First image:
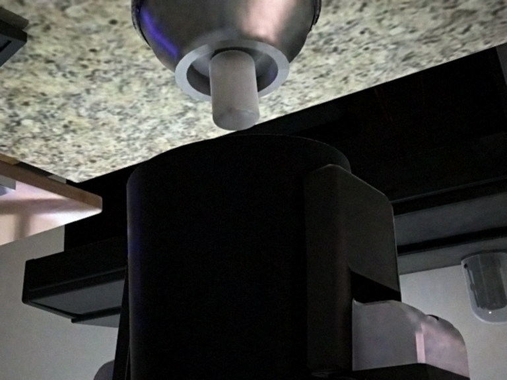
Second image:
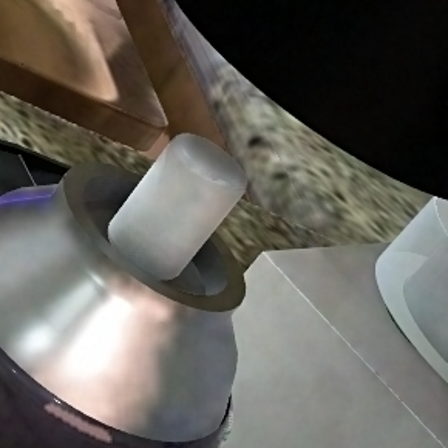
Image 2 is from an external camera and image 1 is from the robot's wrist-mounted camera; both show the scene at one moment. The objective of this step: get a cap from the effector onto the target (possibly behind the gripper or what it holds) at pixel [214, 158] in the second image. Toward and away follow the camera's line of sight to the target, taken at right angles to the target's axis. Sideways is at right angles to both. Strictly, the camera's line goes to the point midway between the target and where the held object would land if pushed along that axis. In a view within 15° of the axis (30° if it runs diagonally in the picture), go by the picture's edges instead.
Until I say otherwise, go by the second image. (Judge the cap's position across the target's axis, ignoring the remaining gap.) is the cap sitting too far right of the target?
yes
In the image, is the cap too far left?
No
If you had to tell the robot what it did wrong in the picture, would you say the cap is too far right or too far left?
I'd say it's too far right.
